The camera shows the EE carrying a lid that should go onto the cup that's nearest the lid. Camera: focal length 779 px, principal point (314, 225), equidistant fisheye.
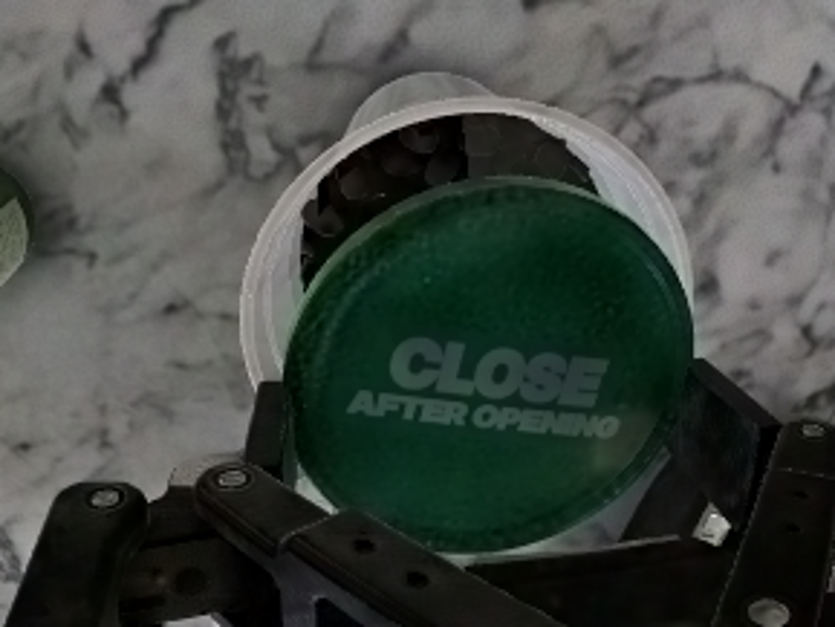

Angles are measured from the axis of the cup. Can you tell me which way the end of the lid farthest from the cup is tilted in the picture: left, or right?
Right

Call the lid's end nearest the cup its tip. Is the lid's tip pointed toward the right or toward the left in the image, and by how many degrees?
Toward the left, 3.6°

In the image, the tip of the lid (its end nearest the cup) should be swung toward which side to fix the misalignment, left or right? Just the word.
right

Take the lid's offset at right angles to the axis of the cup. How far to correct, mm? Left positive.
1.3 mm

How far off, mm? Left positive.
-1.3 mm

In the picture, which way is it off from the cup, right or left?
right

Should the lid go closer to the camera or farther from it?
Closer
